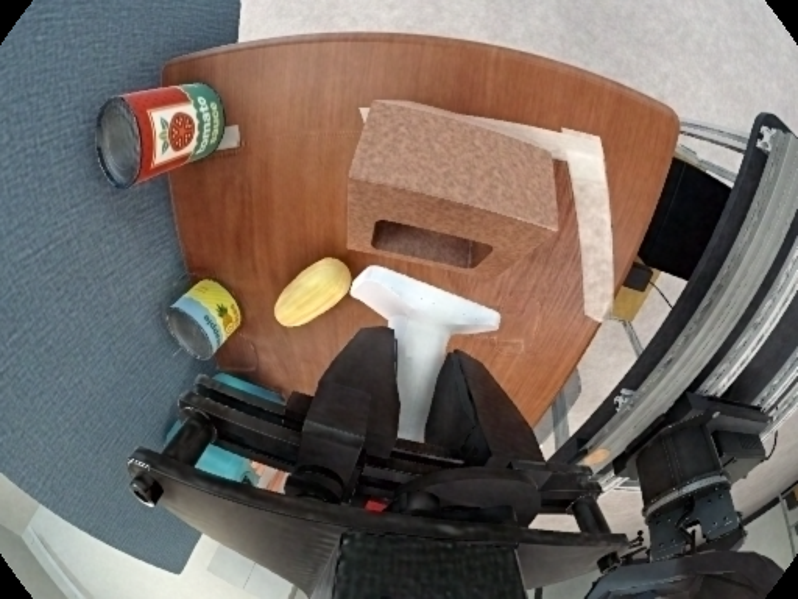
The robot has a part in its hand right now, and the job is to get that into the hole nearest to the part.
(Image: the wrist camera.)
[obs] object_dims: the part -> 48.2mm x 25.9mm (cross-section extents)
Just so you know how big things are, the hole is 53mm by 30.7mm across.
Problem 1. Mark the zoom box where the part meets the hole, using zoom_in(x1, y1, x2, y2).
zoom_in(250, 0, 650, 400)
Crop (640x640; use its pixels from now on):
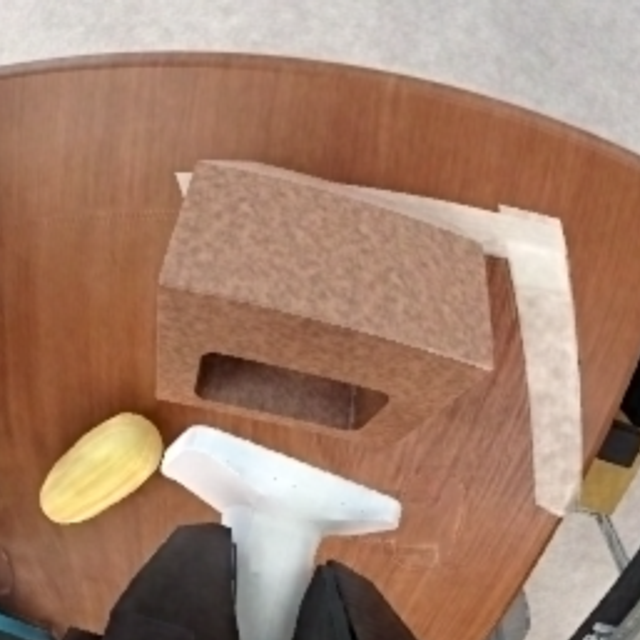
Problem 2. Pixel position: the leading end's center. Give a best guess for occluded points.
(284, 476)
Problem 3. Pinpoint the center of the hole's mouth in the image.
(288, 395)
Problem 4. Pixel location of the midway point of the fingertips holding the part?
(257, 588)
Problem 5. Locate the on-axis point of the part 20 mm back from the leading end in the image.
(261, 569)
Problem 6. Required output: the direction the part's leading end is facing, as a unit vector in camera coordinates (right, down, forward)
[0.25, -0.93, 0.27]
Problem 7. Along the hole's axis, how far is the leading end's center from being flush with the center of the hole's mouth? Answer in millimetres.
33 mm
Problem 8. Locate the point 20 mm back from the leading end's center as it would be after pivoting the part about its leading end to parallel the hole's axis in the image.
(270, 570)
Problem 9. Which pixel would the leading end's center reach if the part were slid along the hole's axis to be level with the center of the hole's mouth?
(302, 343)
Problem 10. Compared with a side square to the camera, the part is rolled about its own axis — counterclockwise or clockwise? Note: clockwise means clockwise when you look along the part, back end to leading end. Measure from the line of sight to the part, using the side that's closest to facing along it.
clockwise
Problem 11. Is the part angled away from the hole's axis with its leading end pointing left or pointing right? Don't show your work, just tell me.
right
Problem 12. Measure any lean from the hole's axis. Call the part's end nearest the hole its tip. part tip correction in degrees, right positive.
-5
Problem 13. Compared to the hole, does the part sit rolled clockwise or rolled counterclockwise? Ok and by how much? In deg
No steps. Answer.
clockwise, 13°
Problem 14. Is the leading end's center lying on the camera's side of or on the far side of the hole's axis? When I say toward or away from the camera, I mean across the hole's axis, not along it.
camera's side
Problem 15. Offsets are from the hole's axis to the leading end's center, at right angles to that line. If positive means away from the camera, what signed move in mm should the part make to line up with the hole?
+29 mm
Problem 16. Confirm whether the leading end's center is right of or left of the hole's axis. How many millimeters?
right, 2 mm
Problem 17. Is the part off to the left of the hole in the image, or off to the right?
It's off to the right.
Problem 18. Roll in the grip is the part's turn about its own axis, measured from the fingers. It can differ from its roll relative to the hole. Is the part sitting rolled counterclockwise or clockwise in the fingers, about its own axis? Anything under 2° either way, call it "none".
clockwise
